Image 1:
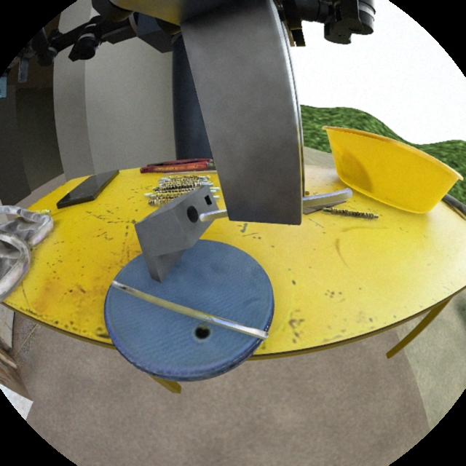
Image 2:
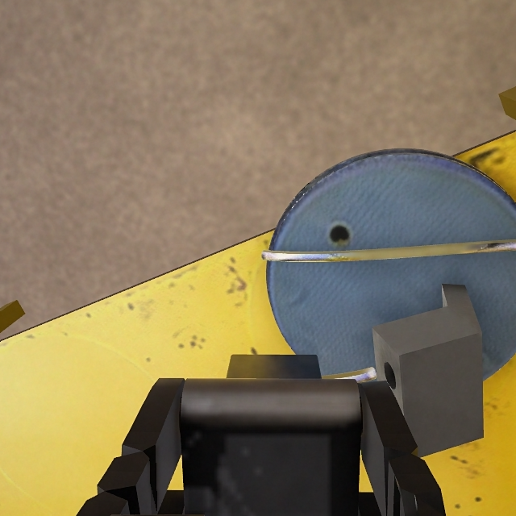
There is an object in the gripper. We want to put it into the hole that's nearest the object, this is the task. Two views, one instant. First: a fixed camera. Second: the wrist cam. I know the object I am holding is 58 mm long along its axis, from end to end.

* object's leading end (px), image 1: [201, 218]
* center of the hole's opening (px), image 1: [192, 214]
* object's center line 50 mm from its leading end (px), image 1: [329, 198]
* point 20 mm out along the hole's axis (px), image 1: [235, 199]
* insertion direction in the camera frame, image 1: [-0.89, 0.23, 0.40]
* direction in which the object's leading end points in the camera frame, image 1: [-0.88, 0.10, 0.46]
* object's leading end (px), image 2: [375, 372]
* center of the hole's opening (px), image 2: [389, 375]
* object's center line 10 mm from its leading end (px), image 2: [341, 377]
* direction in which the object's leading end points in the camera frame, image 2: [0.99, -0.10, 0.13]
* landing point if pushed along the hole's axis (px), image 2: [385, 370]
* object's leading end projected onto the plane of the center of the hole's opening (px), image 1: [195, 219]
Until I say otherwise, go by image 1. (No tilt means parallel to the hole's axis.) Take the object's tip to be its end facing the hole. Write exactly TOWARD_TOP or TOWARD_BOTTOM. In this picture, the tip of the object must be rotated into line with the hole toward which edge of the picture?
TOWARD_BOTTOM
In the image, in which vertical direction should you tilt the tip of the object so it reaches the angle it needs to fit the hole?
Down
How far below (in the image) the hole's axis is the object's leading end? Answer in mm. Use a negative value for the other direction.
+2.6
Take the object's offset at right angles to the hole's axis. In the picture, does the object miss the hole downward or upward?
It misses downward in the picture.
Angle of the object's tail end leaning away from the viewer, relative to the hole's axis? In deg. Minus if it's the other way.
-4.9
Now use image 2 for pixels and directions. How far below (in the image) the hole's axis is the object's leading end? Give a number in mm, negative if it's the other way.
-1.7
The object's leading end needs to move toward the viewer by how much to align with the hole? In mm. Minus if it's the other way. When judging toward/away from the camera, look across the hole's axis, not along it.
+2.0
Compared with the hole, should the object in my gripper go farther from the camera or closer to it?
It should go closer to the camera.
